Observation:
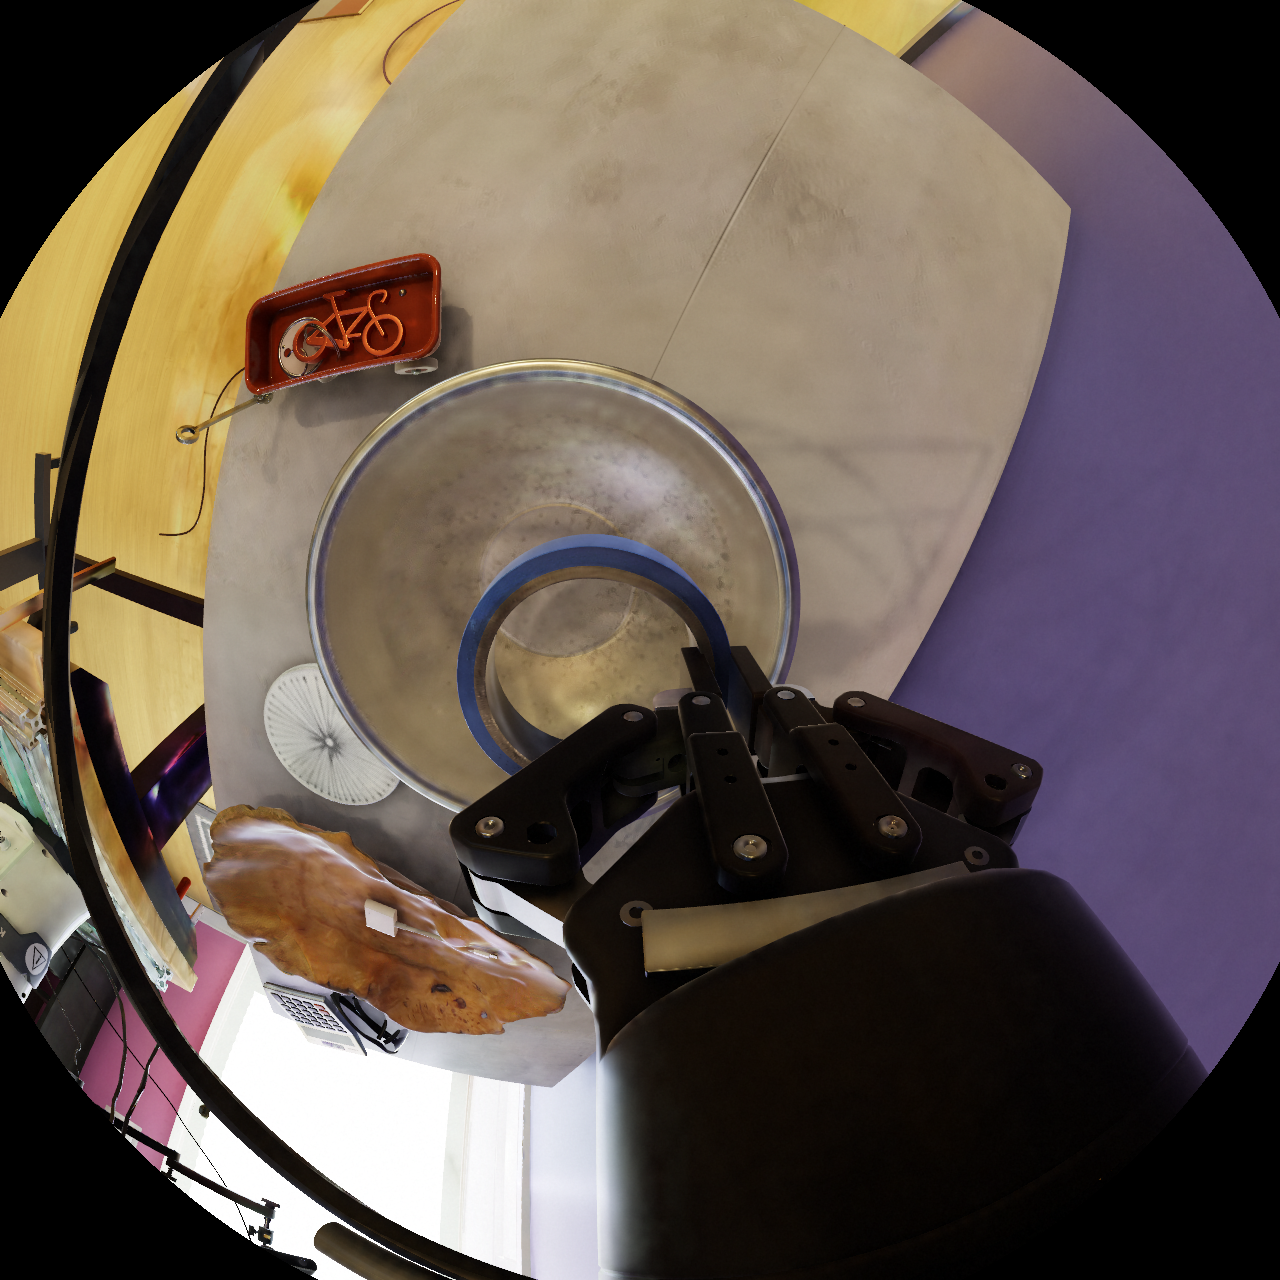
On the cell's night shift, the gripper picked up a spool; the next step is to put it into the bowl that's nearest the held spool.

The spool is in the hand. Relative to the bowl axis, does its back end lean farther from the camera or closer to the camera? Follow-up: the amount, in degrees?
1 degree closer
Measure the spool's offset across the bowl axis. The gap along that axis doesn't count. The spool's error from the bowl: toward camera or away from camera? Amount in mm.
Away from camera, 8 mm.
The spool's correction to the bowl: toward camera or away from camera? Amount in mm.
Toward camera, 8 mm.
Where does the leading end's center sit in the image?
(592, 660)
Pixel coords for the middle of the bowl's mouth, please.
(543, 635)
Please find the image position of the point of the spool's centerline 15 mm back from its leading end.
(593, 677)
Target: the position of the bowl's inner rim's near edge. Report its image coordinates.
(572, 371)
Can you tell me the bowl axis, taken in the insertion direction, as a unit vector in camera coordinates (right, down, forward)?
[-0.10, -0.38, 0.92]
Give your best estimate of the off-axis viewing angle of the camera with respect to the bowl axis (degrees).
22
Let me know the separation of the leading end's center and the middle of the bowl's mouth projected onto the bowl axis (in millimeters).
1
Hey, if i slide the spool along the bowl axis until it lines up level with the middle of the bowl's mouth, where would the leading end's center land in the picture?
(592, 658)
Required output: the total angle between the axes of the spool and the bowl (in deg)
1
